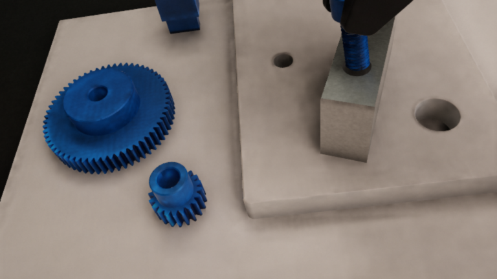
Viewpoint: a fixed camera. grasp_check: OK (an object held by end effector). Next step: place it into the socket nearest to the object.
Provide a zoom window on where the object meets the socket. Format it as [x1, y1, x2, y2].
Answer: [310, 20, 410, 120]
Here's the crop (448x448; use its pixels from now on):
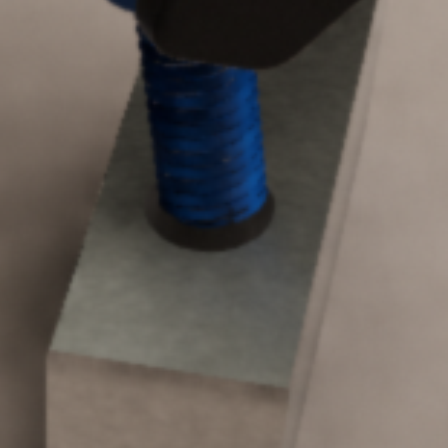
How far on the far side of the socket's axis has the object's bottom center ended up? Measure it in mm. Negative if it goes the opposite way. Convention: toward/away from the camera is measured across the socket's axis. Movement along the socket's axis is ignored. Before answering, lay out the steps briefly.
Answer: Bottom at (213, 198), socket at (209, 205)
Gap along the axis ≈ 1.4 mm
Pushed straight in, it lands at (212, 211)
Its miss has a component of 5.4 px towards the camera
Scale that way ≈ 8.92 px/mm
Offset = 5.4 / 8.92 = 0.6 mm
Answer: -0.6
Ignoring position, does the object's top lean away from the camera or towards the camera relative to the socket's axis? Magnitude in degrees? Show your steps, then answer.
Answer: If it were straight, the object would be seen about 46° from end-on
It's seen about 54° from end-on
Its top leans 54 - 46 = 8° away from the camera, so its bottom points towards the camera
Answer: 8 deg away
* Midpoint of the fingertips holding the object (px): (178, 15)
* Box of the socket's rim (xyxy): [143, 161, 275, 252]
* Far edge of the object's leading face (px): (217, 167)
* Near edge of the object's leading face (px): (209, 231)
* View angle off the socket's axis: 46 deg
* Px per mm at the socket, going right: 12.9
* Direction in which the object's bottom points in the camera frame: [0.26, 0.70, 0.67]
